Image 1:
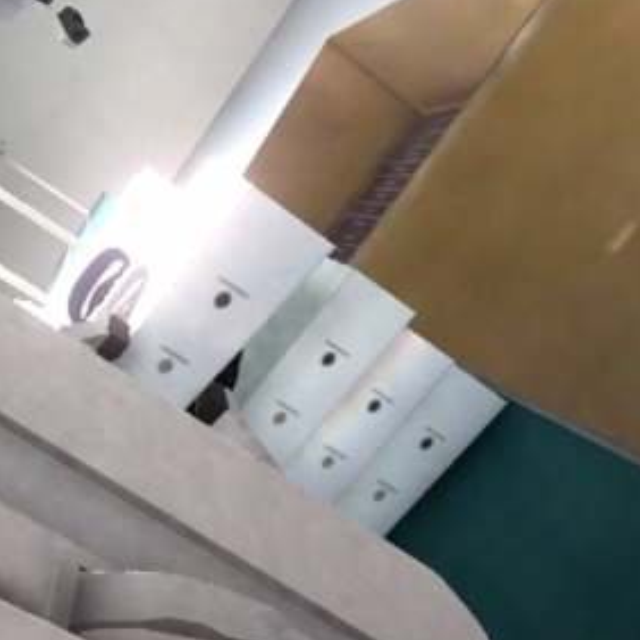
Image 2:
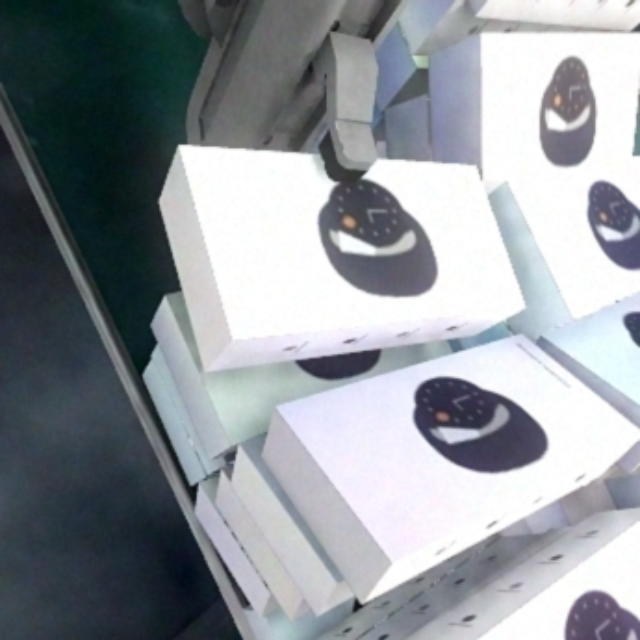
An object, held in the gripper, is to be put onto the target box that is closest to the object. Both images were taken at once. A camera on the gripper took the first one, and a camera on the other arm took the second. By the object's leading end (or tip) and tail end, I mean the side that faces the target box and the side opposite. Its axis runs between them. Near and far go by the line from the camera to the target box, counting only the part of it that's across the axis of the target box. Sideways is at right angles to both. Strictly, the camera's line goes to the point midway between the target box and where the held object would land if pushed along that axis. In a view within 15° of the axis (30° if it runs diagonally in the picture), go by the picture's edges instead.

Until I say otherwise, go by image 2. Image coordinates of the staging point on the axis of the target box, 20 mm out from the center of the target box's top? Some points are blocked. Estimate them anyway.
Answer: (348, 313)

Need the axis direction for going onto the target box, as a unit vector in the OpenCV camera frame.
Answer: [-0.41, 0.22, 0.89]

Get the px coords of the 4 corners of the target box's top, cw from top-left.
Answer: (164, 293), (401, 241), (455, 358), (230, 447)

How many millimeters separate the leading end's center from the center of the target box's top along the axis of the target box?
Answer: 28 mm

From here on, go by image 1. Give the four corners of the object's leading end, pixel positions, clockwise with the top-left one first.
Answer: (266, 197), (336, 246), (66, 537), (85, 417)

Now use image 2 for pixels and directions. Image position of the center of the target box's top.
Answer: (328, 330)

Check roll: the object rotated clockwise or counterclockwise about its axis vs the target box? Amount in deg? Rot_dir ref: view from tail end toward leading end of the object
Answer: 9° clockwise

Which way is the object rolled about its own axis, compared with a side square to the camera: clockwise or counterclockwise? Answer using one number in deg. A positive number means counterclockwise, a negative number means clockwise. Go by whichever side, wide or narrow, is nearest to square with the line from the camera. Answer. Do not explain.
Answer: -32

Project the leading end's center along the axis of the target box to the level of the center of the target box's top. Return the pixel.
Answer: (308, 303)

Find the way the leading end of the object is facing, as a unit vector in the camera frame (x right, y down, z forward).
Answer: [-0.40, 0.22, 0.89]

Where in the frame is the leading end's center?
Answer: (335, 276)

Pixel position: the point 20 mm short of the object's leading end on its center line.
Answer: (358, 254)

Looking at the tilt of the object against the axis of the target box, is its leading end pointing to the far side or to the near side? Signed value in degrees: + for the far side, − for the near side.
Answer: 0

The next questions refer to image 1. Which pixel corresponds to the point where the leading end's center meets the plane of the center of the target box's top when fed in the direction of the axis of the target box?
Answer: (219, 388)

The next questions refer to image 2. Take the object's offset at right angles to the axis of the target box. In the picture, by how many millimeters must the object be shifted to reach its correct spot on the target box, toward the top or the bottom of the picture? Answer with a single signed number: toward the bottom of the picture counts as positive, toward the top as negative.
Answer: +18 mm

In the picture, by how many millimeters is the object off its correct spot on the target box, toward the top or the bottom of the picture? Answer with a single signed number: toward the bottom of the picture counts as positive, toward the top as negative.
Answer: -18 mm

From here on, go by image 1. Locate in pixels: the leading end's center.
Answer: (171, 358)

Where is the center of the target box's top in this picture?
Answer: (204, 379)

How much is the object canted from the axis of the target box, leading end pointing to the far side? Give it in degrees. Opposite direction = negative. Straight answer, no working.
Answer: 0
